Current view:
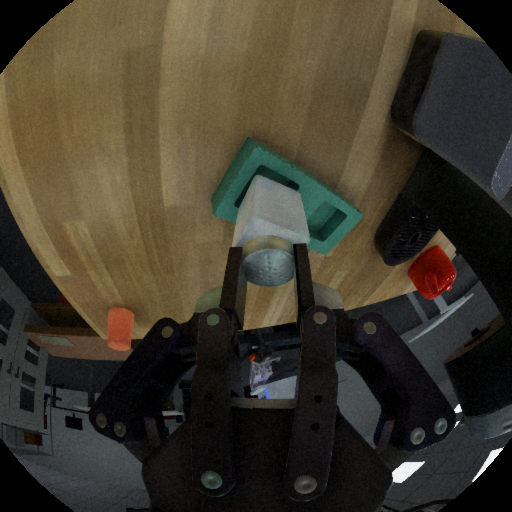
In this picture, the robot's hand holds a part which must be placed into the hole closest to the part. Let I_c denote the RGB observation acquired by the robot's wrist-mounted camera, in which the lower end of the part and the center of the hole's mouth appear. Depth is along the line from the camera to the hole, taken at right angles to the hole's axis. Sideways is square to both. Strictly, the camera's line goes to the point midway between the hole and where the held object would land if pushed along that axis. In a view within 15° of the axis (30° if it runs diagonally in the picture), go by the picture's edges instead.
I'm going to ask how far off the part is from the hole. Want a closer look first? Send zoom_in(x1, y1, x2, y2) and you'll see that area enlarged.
zoom_in(200, 90, 390, 280)
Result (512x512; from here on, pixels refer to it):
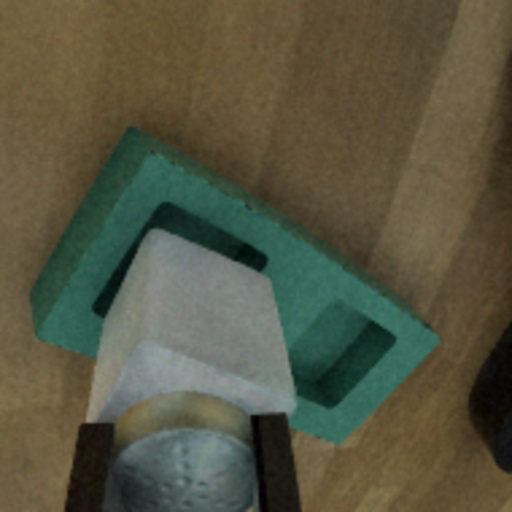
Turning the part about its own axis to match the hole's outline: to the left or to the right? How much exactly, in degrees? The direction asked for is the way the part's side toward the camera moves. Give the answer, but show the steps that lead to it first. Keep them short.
Across its leading end, its midline runs from [124, 276] to [241, 324]
Matched to the hole, that would run from [129, 268] to [235, 331]
So it's rolled about 9° to the left
Answer: 9 degrees right
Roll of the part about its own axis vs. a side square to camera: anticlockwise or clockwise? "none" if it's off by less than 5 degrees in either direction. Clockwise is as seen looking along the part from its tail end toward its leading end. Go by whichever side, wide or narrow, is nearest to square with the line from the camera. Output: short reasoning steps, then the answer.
Across its leading end, its midline runs from [124, 276] to [241, 324]
Square to the camera, that would run from [119, 301] to [249, 300]
So it's rolled about 26° clockwise
Answer: clockwise
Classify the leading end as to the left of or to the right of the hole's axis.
left
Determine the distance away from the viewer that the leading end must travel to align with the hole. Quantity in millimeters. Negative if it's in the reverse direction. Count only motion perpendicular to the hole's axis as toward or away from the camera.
-1.3
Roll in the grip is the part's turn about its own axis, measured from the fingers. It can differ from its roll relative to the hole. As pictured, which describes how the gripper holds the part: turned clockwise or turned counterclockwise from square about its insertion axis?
It's held turned clockwise from square.
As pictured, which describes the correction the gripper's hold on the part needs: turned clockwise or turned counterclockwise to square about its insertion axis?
It needs to be turned counterclockwise.
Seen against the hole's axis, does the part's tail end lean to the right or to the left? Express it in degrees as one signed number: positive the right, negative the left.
-14
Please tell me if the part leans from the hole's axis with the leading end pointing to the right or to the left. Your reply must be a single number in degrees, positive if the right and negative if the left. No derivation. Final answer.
14
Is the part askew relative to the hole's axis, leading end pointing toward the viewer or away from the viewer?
away
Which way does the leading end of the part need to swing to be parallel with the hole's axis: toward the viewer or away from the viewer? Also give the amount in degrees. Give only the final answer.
8 degrees toward
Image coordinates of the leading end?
[184, 300]
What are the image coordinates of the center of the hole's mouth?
[181, 283]
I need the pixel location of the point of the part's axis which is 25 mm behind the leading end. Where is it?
[185, 355]
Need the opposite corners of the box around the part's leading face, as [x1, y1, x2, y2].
[100, 222, 273, 367]
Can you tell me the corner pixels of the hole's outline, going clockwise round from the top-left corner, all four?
[162, 197], [272, 258], [196, 354], [87, 312]
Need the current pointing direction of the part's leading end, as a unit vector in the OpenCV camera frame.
[0.04, -0.73, 0.68]
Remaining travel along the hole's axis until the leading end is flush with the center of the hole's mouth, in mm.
6.0 mm
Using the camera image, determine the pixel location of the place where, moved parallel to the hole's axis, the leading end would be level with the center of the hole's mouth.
[178, 289]
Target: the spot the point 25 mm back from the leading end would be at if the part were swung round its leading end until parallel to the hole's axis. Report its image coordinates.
[212, 356]
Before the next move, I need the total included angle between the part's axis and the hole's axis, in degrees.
16
